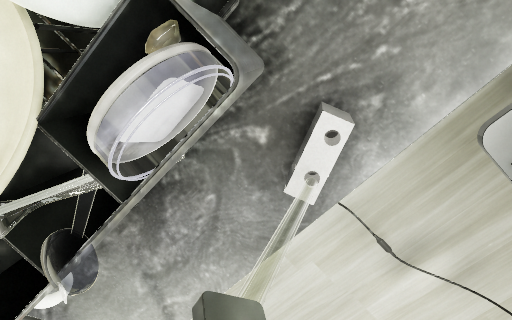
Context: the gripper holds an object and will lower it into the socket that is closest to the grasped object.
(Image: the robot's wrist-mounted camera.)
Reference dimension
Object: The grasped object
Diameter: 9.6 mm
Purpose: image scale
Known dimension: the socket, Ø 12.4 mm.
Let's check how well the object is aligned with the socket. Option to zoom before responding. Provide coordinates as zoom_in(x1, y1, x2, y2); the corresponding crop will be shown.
zoom_in(270, 150, 370, 250)
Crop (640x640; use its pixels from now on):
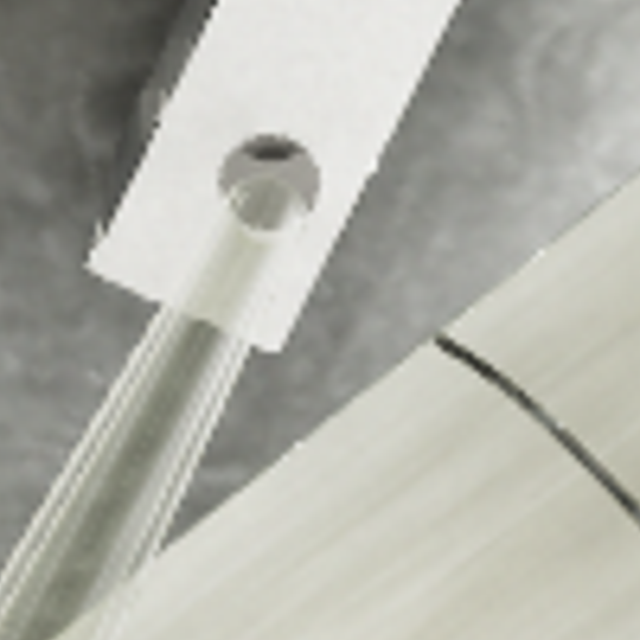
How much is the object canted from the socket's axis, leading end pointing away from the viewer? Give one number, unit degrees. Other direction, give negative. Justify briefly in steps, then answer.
Leading end at (266,213)
50 mm back along its center line: (194,349)
If it were straight, that would be at (258,388)
The difference has a component of 33.0 px toward the viewer
At about 9.29 px/mm, that's 33.0 / 9.29 = 3.6 mm
Its rear end leans asin(3.6 / 50) = 4° that way, so its leading end points away from the viewer
So: 4
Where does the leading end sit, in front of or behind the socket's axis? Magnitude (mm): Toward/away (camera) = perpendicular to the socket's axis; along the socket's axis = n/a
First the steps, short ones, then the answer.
Leading end at (266,213), socket at (269,182)
Gap along the axis ≈ 5.6 mm
Pushed straight in, it lands at (266,197)
Its miss has a component of 14.7 px away from the viewer
Scale that way ≈ 7.73 px/mm
Offset = 14.7 / 7.73 = 1.9 mm
So: 1.9 mm behind
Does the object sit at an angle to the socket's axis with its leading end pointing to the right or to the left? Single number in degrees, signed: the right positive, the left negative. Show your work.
Leading end at (266,213)
50 mm back along its center line: (194,349)
If it were straight, that would be at (258,388)
The difference has a component of 65.8 px to the left
At about 10.21 px/mm, that's 65.8 / 10.21 = 6.4 mm
Its rear end leans asin(6.4 / 50) = 7° that way, so its leading end points to the right
So: 7
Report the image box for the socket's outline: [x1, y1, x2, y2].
[218, 134, 320, 230]
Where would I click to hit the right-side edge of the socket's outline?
(321,185)
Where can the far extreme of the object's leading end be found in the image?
(264,251)
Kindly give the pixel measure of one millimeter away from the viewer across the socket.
7.7
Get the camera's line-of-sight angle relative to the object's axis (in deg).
18
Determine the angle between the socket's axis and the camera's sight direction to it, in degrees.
20
